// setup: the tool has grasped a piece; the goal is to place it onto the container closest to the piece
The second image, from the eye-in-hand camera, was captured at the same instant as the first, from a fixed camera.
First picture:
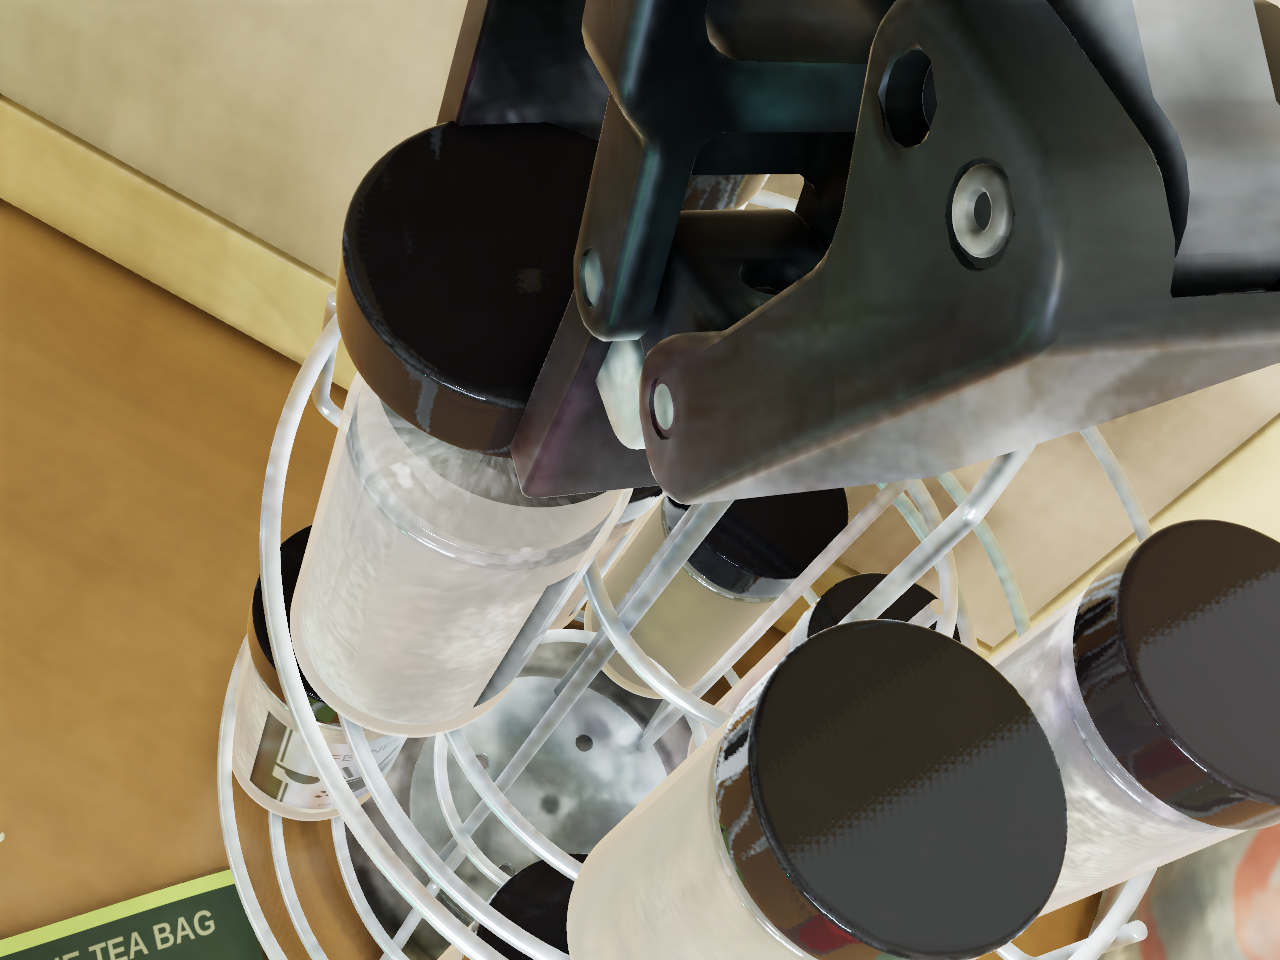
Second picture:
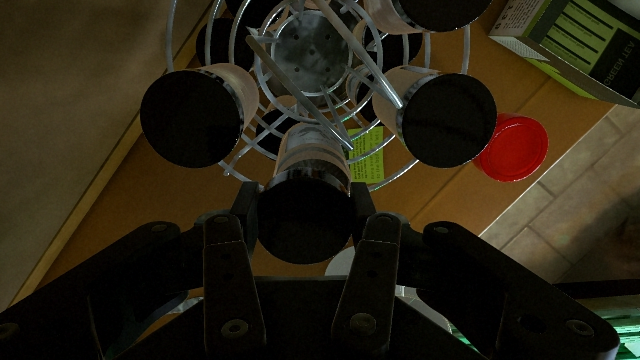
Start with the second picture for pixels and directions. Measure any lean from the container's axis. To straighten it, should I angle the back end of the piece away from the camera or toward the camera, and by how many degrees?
Toward the camera, 4 degrees
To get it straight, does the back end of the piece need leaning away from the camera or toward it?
Toward the camera
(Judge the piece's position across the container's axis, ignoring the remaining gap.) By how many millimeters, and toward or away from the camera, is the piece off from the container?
2.7 mm away from the camera.
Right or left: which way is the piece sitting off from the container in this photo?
left
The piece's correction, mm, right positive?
4.5 mm
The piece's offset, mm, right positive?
-4.5 mm
